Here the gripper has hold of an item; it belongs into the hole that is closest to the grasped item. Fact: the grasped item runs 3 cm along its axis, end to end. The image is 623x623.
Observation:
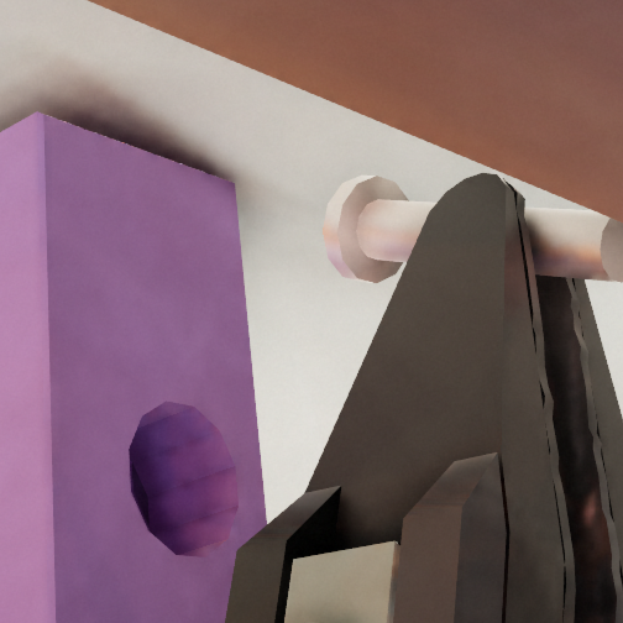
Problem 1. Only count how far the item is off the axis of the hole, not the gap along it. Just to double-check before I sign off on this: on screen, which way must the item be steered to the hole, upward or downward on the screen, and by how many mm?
Downward, 16.2 mm

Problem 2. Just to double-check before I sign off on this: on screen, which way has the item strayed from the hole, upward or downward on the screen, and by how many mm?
Upward, 16.2 mm

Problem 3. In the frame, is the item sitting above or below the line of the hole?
Above

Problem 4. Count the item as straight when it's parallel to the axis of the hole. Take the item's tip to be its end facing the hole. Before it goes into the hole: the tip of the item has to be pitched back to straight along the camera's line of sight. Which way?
Toward the lens

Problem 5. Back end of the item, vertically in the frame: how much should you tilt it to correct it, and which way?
20°, up

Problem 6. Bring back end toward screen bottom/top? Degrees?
Toward screen top, 20°

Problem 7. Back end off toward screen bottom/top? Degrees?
Toward screen bottom, 20°
